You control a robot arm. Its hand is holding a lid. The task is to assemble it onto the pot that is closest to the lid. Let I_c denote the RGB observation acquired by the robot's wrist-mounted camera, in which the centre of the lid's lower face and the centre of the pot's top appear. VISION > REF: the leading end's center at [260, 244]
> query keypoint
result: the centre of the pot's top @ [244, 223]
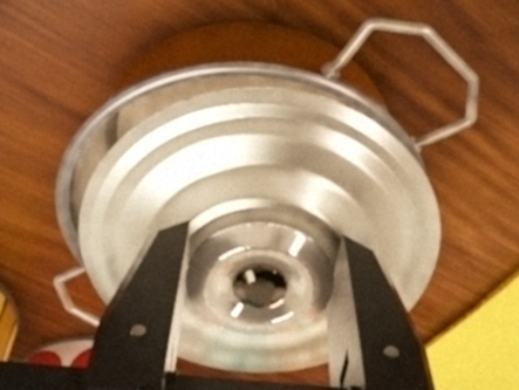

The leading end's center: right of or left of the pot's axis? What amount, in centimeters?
Right, 0.44 cm
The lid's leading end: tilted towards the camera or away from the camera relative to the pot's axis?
Away
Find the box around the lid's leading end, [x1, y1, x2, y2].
[81, 85, 437, 367]
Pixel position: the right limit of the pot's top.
[429, 228]
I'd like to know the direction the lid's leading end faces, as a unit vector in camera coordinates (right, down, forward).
[-0.02, -0.53, 0.85]
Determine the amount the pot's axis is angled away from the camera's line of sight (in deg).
44.6°
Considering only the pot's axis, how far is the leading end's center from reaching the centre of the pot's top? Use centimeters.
0.84 cm
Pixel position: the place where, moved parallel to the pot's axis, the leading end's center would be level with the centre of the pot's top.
[261, 222]
